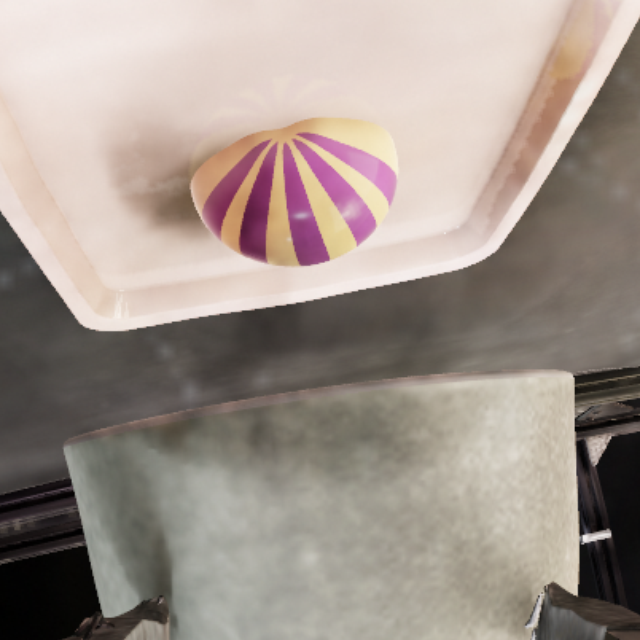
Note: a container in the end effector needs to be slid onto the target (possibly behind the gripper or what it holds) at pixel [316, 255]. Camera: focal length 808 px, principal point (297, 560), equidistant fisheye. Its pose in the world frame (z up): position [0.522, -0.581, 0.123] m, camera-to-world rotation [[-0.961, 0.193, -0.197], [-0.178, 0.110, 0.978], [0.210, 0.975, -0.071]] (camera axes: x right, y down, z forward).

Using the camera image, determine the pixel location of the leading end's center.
(319, 401)
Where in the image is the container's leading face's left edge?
(78, 437)
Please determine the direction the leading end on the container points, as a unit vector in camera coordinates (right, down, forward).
[-0.13, -0.98, -0.14]
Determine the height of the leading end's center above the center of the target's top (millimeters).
40 mm
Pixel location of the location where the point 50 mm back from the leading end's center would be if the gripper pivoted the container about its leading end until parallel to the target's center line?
(364, 601)
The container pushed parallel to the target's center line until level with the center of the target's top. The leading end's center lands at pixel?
(286, 257)
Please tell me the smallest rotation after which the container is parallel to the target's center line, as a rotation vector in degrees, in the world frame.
[13, -2, 0]
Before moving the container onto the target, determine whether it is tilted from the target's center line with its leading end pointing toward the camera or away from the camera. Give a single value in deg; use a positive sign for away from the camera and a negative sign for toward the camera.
-12
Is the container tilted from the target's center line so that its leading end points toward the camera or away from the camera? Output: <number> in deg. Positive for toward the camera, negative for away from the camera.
12
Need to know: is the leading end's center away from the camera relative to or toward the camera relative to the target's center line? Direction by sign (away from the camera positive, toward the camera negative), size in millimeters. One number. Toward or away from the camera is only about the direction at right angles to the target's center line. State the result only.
-3
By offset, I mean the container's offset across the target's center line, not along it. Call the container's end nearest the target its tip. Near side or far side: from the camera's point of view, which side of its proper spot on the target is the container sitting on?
Near side
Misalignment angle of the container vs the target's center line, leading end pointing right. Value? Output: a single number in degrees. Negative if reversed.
6
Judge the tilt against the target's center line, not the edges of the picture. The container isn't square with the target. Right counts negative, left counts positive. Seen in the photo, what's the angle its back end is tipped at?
6°
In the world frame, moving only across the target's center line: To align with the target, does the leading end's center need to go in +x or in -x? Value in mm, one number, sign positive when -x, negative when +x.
8
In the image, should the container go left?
No
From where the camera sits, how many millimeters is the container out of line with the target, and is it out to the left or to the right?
8 mm, to the left
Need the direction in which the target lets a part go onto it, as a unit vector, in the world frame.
[0.00, 0.00, -1.00]
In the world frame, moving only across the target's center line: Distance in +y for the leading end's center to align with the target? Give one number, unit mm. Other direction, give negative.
1
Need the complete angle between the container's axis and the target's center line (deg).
13 degrees
